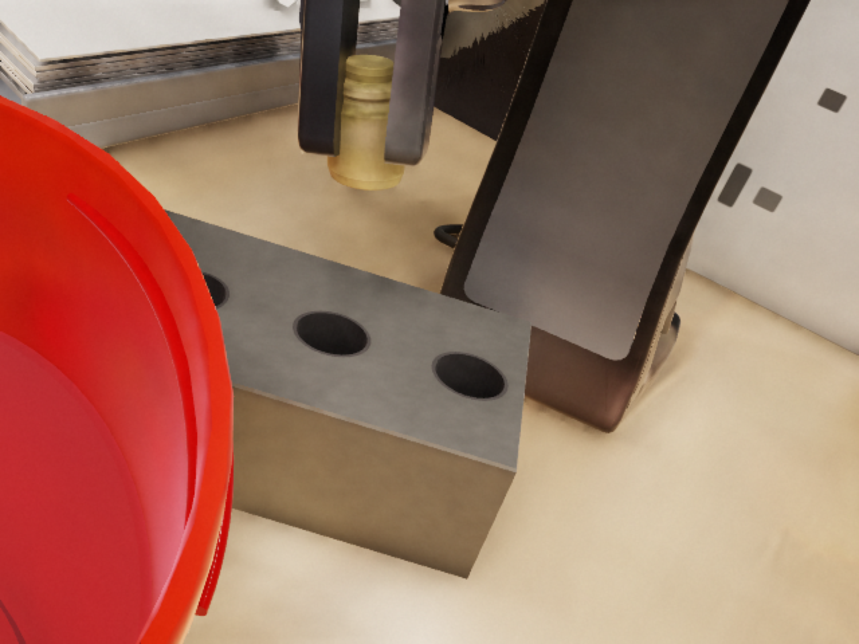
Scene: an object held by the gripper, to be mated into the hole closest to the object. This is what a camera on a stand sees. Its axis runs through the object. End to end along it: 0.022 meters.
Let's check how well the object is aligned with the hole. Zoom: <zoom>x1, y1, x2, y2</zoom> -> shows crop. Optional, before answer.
<zoom>110, 0, 620, 510</zoom>
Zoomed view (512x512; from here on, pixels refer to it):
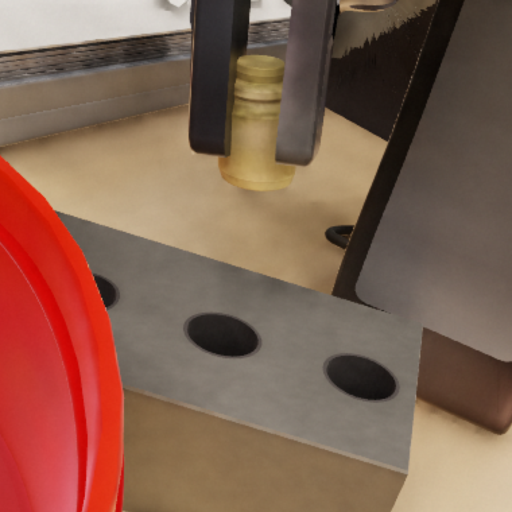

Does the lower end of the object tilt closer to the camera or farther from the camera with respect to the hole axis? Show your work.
Lower end at (256, 178)
20 mm back along its center line: (261, 72)
If it were straight, that would be at (279, 78)
The difference has a component of 2.3 px farther from the camera
At about 2.04 px/mm, that's 2.3 / 2.04 = 1.1 mm
Its top leans asin(1.1 / 20) = 3° that way, so its lower end points closer to the camera
So: closer

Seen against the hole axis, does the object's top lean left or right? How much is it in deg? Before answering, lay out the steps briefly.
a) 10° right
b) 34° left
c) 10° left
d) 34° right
Lower end at (256, 178)
20 mm back along its center line: (261, 72)
If it were straight, that would be at (279, 78)
The difference has a component of 19.6 px left
At about 5.77 px/mm, that's 19.6 / 5.77 = 3.4 mm
Its top leans asin(3.4 / 20) = 10° that way, so its lower end points right
So: c

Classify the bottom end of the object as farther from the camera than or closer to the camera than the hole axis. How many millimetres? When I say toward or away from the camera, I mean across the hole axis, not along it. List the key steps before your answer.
Lower end at (256, 178), hole at (222, 334)
Gap along the axis ≈ 35.6 mm
Pushed straight in, it lands at (223, 324)
Its miss has a component of 9.6 px farther from the camera
Scale that way ≈ 2.88 px/mm
Offset = 9.6 / 2.88 = 3.3 mm
So: 3.3 mm farther

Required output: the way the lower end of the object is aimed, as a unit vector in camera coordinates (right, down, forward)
[-0.08, 0.83, 0.54]

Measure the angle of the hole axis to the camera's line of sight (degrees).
52
